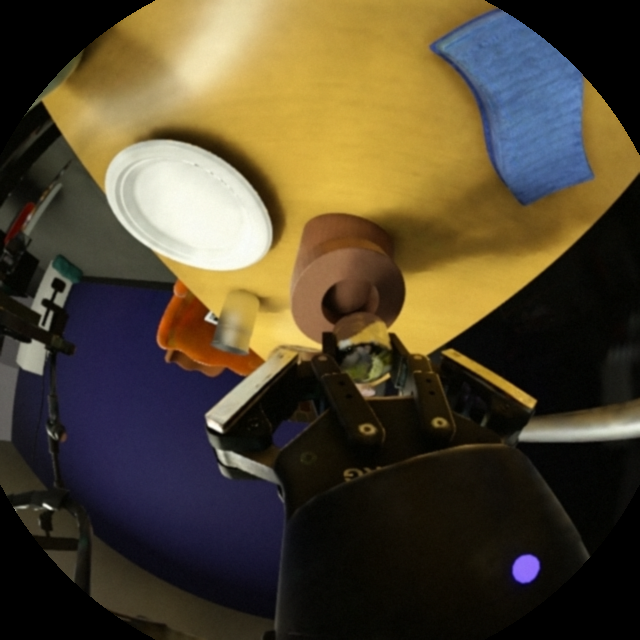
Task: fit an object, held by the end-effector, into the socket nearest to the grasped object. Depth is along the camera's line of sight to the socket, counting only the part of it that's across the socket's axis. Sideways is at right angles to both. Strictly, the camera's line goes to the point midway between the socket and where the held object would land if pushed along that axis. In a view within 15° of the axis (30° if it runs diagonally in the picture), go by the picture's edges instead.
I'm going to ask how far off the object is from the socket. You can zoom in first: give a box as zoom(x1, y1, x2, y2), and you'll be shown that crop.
zoom(270, 250, 420, 400)
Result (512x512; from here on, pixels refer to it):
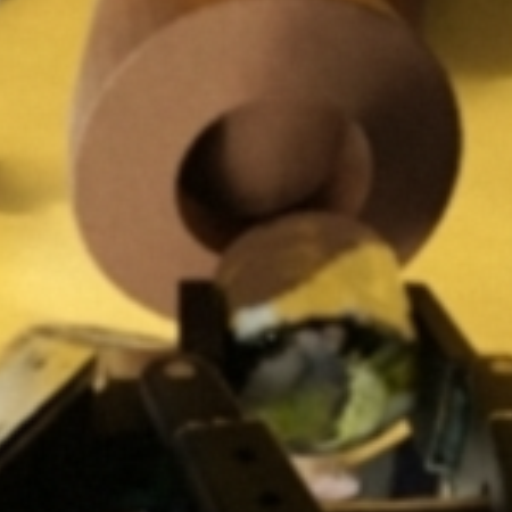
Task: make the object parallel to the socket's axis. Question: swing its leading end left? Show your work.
Leading end at [305, 288]
30 mm back along its center line: [320, 396]
If it were straight, that would be at [343, 394]
The difference has a component of 22.2 px left
At about 5.57 px/mm, that's 22.2 / 5.57 = 4.0 mm
Its tail end leans asin(4.0 / 30) = 8° that way, so its leading end points right
Final answer: yes
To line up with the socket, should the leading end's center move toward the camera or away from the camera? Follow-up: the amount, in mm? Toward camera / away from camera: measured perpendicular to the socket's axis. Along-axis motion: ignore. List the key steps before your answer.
Leading end at [305, 288], socket at [275, 184]
Gap along the axis ≈ 20.8 mm
Pushed straight in, it lands at [283, 228]
Its miss has a component of 43.5 px away from the camera
Scale that way ≈ 3.62 px/mm
Offset = 43.5 / 3.62 = 12.0 mm
Final answer: toward, 12.0 mm
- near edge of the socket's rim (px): [243, 102]
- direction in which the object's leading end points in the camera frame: [0.03, -0.61, 0.80]
